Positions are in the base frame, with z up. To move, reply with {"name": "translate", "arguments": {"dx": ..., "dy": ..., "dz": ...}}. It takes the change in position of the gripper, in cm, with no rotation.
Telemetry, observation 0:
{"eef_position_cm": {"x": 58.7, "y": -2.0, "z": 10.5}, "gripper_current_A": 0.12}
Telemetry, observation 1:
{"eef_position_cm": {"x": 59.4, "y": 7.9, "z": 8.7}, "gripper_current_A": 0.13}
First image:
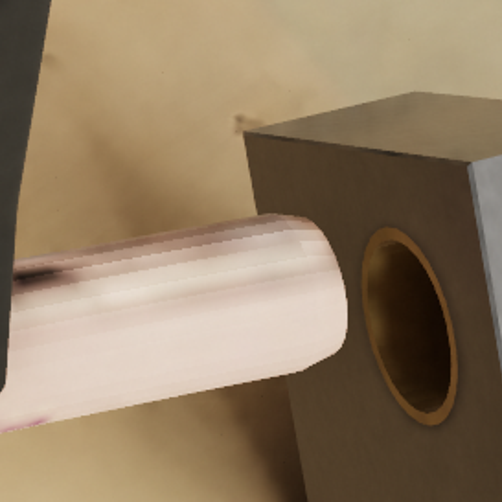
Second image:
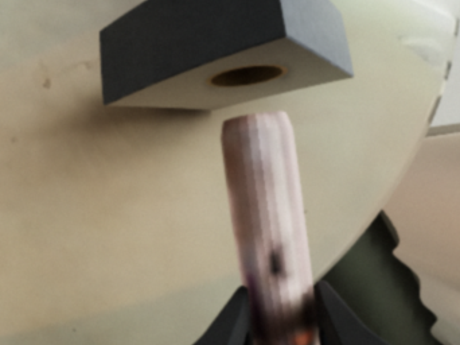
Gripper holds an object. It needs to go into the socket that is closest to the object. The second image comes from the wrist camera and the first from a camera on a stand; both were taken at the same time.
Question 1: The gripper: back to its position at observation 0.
{"name": "translate", "arguments": {"dx": -0.7, "dy": -9.9, "dz": 1.8}}

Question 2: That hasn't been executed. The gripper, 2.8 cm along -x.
{"name": "translate", "arguments": {"dx": -2.8, "dy": 0.0, "dz": 0.0}}

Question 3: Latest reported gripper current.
0.13 A
